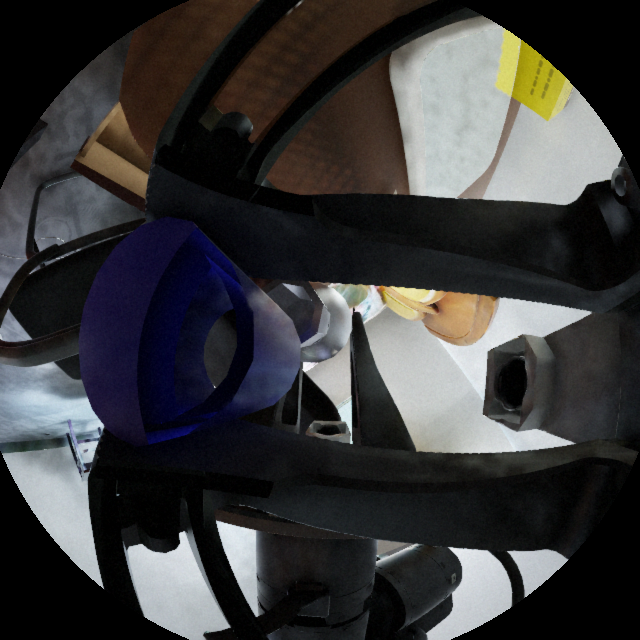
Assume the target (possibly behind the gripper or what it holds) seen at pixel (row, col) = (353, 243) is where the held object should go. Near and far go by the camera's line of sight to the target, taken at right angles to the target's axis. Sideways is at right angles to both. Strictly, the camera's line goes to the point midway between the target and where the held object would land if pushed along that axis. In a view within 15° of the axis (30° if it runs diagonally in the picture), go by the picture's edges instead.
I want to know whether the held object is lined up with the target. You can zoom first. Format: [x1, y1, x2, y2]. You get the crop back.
[90, 100, 440, 450]
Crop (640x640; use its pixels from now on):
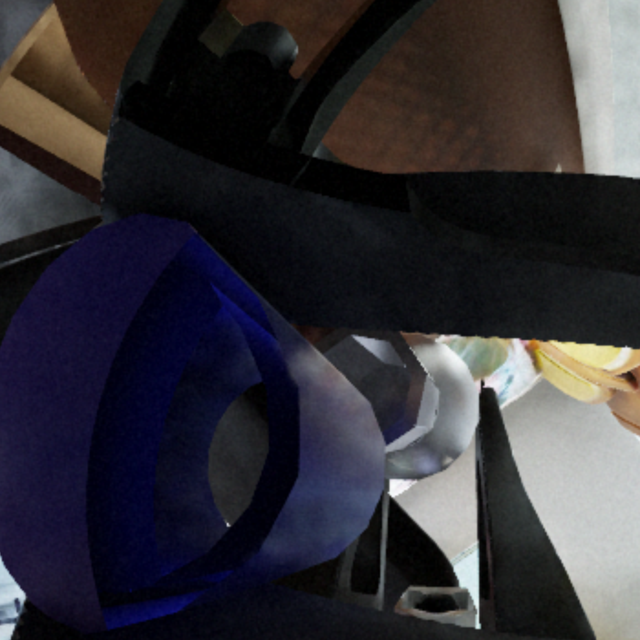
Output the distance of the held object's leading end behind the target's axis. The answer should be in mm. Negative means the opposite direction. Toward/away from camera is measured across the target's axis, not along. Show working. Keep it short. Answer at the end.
Leading end at (358, 387), target at (281, 463)
Gap along the axis ≈ 7.2 mm
Pushed straight in, it lands at (336, 365)
Its miss has a component of 4.4 px toward the viewer
Scale that way ≈ 10.88 px/mm
Offset = 4.4 / 10.88 = 0.4 mm
=> -0.4
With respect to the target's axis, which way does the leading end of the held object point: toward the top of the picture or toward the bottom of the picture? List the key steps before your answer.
Leading end at (358, 387)
50 mm back along its center line: (419, 410)
If it were straight, that would be at (419, 446)
The difference has a component of 31.6 px toward the top of the picture
At about 4.71 px/mm, that's 31.6 / 4.71 = 6.7 mm
Its back end leans asin(6.7 / 50) = 8° that way, so its leading end points toward the bottom of the picture
=> Down
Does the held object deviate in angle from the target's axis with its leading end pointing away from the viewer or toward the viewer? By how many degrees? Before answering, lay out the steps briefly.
Leading end at (358, 387)
50 mm back along its center line: (419, 410)
If it were straight, that would be at (419, 446)
The difference has a component of 16.0 px away from the viewer
At about 4.65 px/mm, that's 16.0 / 4.65 = 3.4 mm
Its back end leans asin(3.4 / 50) = 4° that way, so its leading end points toward the viewer
=> Toward, 4 deg
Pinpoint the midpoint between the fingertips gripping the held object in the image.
(432, 395)
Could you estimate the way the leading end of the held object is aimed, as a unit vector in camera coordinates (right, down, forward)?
[-0.12, -0.07, -0.99]
